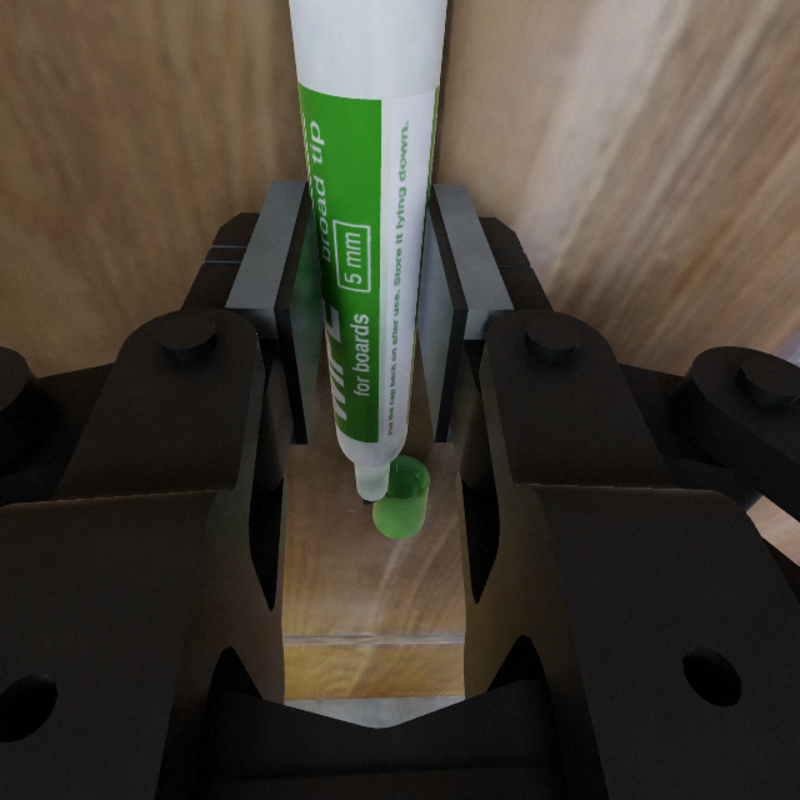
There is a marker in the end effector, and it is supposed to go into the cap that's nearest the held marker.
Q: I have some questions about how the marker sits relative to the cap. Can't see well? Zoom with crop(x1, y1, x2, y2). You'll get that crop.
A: crop(260, 420, 440, 600)
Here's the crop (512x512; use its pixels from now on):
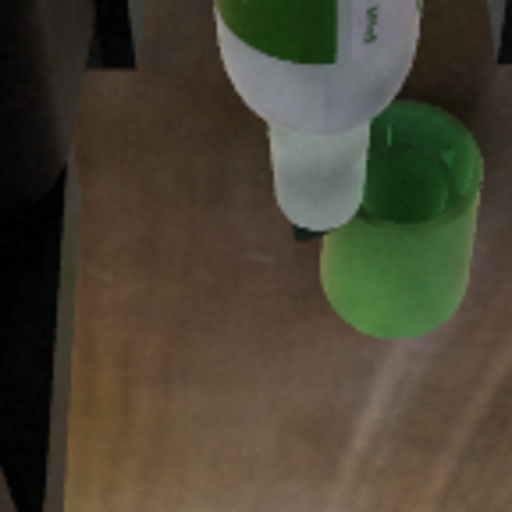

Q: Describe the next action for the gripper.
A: Tilt the marker's back end 4 degrees toward the camera, pivoting on its leading end. Move the marker 9.0 mm right and 9.6 mm away from the camera. Then slide it straight in.
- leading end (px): [310, 235]
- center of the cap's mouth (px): [406, 164]
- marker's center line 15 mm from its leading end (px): [309, 144]
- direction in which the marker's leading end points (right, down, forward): [-0.04, 0.69, 0.72]
